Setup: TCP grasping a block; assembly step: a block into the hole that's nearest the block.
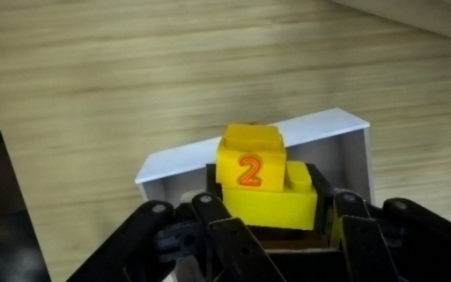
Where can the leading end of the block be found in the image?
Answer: [262, 209]
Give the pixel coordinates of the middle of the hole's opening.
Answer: [272, 223]
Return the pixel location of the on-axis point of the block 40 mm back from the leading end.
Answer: [268, 138]
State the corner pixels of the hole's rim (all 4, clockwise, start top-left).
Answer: [229, 209], [303, 208], [323, 239], [234, 241]
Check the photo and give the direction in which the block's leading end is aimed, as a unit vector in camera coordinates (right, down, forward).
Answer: [-0.03, 0.95, 0.31]
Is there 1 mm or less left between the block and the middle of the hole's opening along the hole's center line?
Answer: no
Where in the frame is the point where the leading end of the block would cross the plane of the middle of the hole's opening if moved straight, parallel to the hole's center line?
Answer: [260, 240]
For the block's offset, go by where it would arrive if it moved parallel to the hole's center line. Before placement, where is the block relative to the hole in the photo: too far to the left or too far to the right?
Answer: It's too far to the left.
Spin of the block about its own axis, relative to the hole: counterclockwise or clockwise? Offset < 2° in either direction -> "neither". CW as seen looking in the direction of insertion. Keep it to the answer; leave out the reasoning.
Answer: clockwise
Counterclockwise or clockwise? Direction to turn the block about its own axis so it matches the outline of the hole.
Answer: counterclockwise
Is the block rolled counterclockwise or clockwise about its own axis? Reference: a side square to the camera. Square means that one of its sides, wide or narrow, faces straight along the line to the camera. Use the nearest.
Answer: counterclockwise
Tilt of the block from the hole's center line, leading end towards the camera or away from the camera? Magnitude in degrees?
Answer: away, 1°
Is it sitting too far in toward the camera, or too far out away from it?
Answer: Too far in toward the camera
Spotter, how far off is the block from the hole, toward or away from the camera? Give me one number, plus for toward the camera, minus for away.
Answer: +18.6 mm
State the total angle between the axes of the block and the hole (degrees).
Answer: 1°
